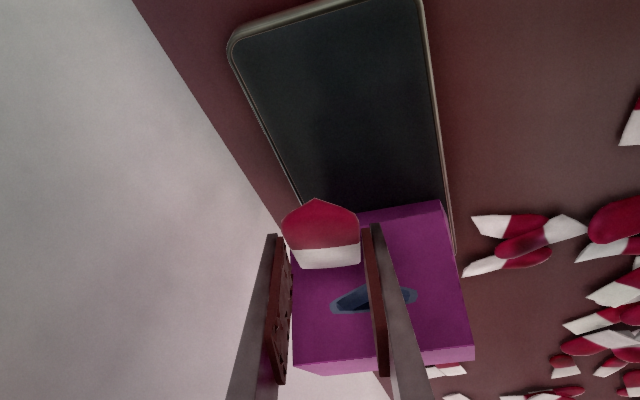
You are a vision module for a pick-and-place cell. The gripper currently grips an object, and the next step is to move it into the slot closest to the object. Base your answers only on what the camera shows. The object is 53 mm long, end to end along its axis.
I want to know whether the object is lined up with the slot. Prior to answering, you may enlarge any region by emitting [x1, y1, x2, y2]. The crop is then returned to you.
[140, 110, 430, 400]
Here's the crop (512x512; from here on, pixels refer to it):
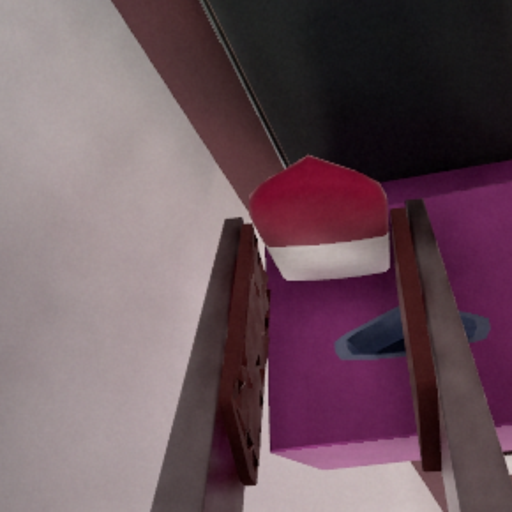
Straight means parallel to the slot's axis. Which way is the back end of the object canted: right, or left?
It's canted right.
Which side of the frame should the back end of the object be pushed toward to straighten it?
Left
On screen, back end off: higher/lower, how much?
Lower, 2.8°
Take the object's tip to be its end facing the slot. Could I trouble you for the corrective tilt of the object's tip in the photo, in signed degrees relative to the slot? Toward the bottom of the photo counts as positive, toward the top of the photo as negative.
+2.8°
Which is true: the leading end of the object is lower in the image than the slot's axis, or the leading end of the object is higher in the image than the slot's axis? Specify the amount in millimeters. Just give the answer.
13.5 mm higher
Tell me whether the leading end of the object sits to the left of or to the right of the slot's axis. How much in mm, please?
14.7 mm left
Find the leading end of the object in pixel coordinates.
x=336, y=268
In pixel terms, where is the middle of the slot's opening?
x=409, y=328
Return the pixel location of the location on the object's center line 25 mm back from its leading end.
x=325, y=229
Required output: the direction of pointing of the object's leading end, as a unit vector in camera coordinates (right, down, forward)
[0.11, 0.44, 0.89]
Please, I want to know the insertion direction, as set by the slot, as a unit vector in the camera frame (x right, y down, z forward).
[0.32, 0.46, 0.83]
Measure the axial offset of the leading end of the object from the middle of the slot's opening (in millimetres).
5.7
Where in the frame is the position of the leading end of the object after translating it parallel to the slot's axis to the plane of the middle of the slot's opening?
x=343, y=276
